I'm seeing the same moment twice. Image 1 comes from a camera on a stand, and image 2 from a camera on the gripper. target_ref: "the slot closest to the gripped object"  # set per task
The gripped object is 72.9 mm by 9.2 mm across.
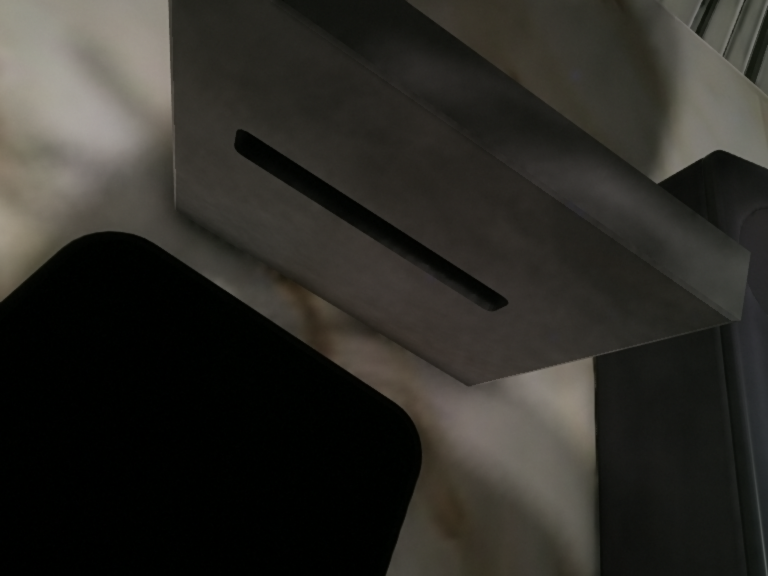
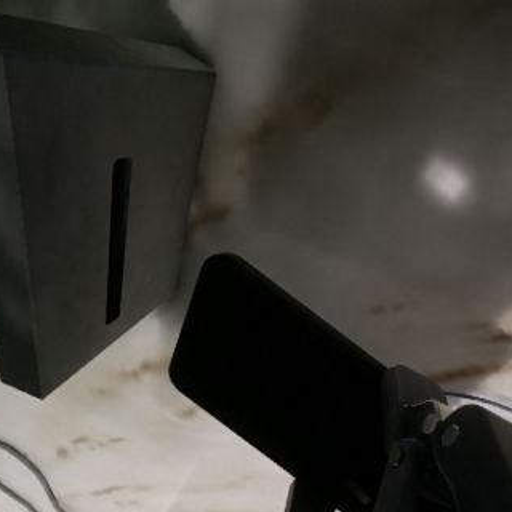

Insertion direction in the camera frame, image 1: [0.42, -0.80, 0.43]
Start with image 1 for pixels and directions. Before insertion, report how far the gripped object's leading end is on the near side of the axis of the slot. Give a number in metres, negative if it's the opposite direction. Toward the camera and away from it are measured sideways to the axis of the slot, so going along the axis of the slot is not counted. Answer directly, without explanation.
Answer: +0.008
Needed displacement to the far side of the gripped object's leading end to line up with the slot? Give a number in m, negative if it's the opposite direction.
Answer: +0.008
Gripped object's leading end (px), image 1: (276, 333)
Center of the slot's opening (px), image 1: (374, 227)
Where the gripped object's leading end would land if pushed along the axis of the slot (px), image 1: (358, 196)
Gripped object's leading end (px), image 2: (188, 318)
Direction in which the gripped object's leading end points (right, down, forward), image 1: [0.35, -0.70, 0.62]
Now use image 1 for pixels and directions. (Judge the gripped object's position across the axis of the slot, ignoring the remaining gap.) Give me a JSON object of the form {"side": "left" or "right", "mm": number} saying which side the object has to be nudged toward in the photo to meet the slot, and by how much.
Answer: {"side": "right", "mm": 7}
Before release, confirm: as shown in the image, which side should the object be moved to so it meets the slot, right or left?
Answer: Right
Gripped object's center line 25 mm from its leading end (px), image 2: (237, 355)
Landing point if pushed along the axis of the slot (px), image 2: (104, 275)
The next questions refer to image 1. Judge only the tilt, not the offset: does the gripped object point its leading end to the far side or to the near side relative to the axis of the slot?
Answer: Far side
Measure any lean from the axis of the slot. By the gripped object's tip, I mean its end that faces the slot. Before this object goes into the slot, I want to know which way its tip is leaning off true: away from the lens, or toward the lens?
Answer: Away from the lens
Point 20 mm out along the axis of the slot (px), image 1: (335, 296)
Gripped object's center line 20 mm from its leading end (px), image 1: (218, 424)
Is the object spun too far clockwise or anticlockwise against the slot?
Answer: clockwise
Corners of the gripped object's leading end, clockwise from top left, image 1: (129, 222), (419, 414), (396, 424), (124, 247)
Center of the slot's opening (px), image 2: (117, 253)
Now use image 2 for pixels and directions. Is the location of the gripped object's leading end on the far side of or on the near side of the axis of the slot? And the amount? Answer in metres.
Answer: 0.001 m to the near side
